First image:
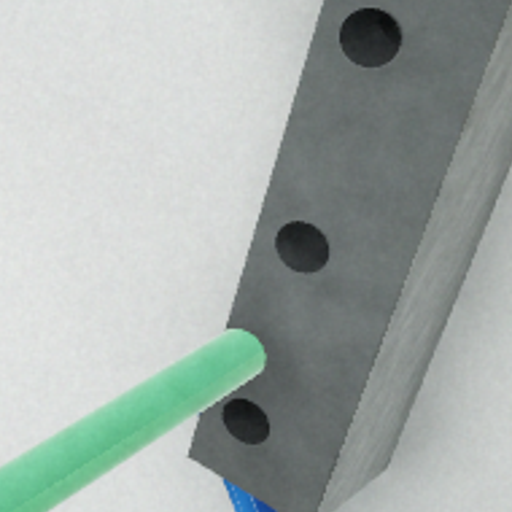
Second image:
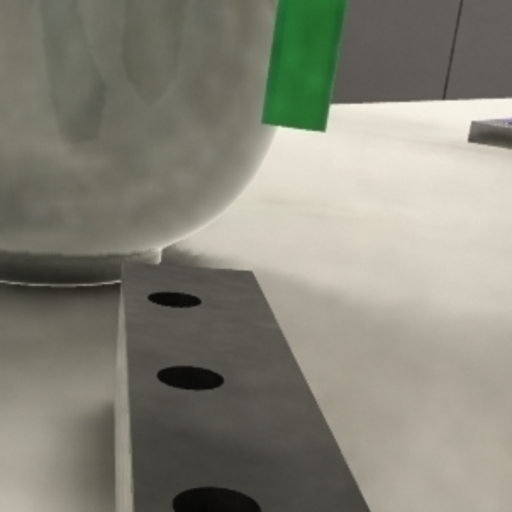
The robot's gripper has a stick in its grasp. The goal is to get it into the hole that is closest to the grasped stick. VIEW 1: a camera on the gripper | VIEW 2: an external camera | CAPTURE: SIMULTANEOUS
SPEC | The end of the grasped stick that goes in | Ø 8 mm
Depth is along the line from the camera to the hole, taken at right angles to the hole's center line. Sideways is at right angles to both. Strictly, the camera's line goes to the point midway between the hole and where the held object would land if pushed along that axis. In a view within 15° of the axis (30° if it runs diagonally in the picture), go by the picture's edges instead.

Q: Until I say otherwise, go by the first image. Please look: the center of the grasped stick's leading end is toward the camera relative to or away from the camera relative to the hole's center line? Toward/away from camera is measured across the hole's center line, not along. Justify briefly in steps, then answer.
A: The first image: leading end at (239, 353), hole at (301, 247)
The second image: leading end at (293, 127), hole at (190, 377)
Let g be the gap along the axis, d the offset away from the first image's camera, and s the offset downward in the first image
s ≈ 9.1 mm
In the first image it looks 16.1 mm out along the axis: 0.58 g + 0.82 d - 0.03 s = 16.1
In the second image it looks 31.6 mm out along the axis: 0.94 g - 0.31 d - 0.16 s = 31.6
Solving: g = 33.9 mm, d = -4.0 mm
Final answer: Toward
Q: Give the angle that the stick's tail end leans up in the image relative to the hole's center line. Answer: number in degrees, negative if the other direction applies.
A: 0
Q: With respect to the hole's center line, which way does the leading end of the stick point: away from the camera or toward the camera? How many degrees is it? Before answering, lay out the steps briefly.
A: If it were straight, the stick would be seen about 39° from end-on
It's seen about 34° from end-on
Its tail end leans 39 - 34 = 5° toward the camera, so its leading end points away from the camera
Final answer: Away, 5 degrees
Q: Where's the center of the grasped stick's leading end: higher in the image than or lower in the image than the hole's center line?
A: Lower
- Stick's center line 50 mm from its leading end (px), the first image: (49, 473)
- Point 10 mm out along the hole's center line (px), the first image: (269, 266)
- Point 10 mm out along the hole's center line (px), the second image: (196, 307)
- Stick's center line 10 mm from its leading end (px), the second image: (306, 39)
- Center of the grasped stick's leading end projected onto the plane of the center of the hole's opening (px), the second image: (261, 386)
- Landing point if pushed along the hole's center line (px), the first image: (353, 280)
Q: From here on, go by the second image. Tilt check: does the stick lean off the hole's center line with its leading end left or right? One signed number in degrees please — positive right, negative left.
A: -2
